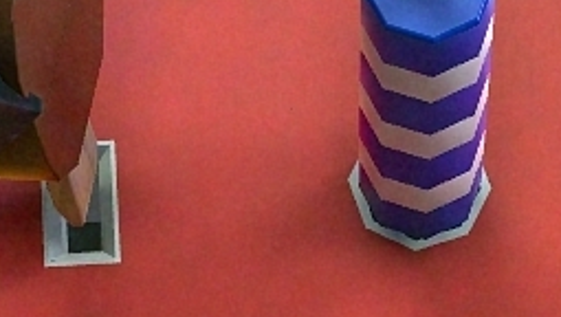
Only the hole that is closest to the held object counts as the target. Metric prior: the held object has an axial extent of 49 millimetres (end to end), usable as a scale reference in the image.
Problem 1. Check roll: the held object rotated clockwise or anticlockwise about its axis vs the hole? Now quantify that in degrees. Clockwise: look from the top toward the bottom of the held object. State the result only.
Clockwise, 12 deg
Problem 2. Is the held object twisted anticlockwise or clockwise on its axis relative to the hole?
Clockwise
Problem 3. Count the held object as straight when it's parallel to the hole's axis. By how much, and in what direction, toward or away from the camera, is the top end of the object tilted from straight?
14° away from the camera
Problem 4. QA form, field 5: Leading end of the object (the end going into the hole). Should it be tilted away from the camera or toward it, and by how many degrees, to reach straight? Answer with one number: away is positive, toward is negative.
14°
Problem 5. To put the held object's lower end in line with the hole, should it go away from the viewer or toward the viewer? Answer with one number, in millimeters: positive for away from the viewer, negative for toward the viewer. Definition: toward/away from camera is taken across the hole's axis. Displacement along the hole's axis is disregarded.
+1
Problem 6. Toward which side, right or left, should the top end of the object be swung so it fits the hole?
right
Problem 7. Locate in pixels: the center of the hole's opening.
[79, 203]
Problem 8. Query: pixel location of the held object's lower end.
[84, 198]
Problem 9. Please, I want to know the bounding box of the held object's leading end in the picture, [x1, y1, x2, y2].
[69, 166, 98, 229]
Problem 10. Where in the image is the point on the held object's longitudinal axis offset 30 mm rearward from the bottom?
[25, 28]
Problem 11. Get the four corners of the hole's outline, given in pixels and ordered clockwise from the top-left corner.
[50, 153], [105, 150], [109, 253], [54, 256]
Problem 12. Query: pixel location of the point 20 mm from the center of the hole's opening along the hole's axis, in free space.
[70, 128]
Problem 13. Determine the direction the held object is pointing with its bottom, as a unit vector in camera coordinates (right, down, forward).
[0.19, 0.59, 0.78]
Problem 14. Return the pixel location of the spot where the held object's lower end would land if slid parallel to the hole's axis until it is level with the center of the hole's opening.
[85, 207]
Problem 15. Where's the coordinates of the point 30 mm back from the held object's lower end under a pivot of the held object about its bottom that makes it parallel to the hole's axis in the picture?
[70, 82]
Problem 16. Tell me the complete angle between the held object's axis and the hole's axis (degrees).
15 deg
